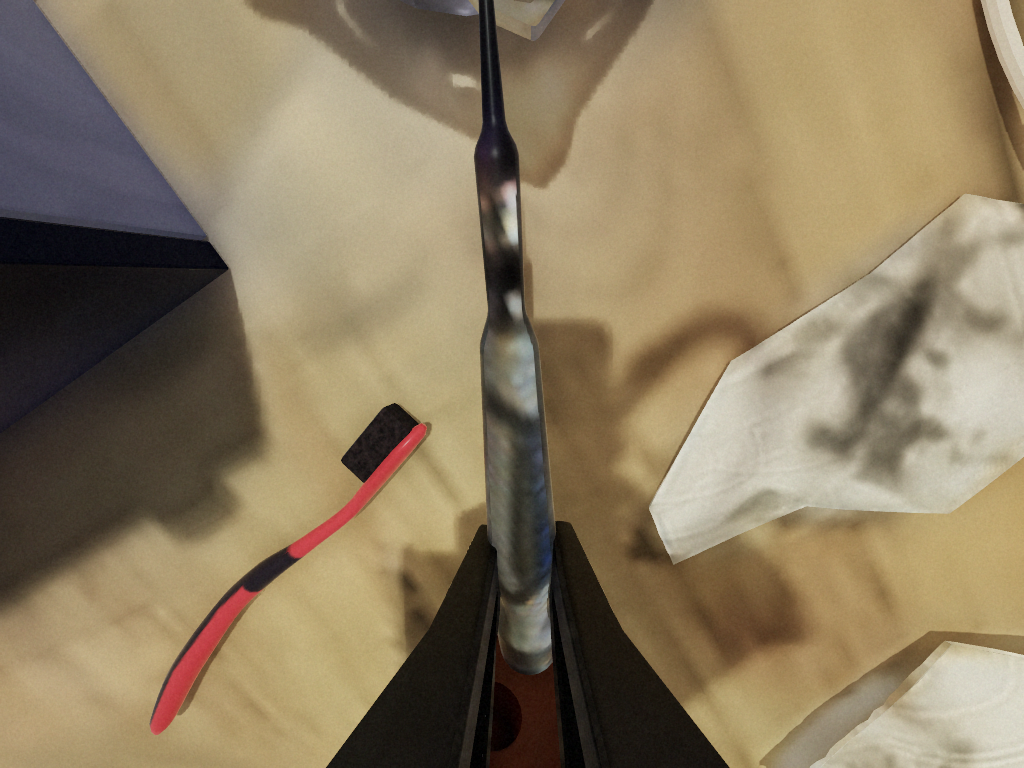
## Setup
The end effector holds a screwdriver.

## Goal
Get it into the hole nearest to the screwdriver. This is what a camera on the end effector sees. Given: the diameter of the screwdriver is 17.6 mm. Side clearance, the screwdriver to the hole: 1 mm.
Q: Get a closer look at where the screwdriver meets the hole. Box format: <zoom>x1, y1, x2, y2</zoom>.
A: <zoom>250, 308, 710, 768</zoom>
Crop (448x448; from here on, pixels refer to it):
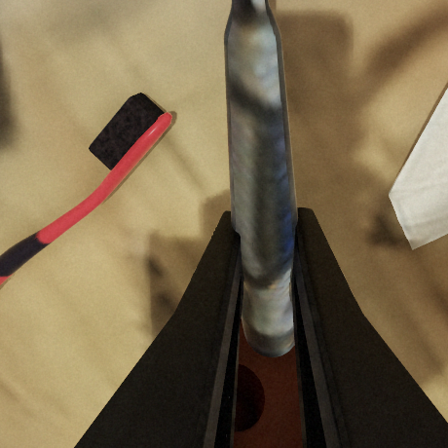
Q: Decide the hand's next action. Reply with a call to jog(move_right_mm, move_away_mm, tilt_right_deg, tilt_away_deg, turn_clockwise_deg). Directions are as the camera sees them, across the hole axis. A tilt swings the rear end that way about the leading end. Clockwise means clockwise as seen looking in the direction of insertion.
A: jog(-6.3, -4.1, 10, 16, 0)
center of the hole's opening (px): (234, 394)
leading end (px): (271, 325)
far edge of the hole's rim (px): (242, 364)
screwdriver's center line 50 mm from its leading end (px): (263, 207)
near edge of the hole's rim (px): (224, 430)
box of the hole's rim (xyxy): [202, 362, 264, 431]
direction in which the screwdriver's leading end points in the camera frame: [0.06, 0.88, 0.47]
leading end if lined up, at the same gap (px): (248, 330)
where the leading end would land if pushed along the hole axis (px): (256, 388)
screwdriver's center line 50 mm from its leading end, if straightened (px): (307, 181)
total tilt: 19°
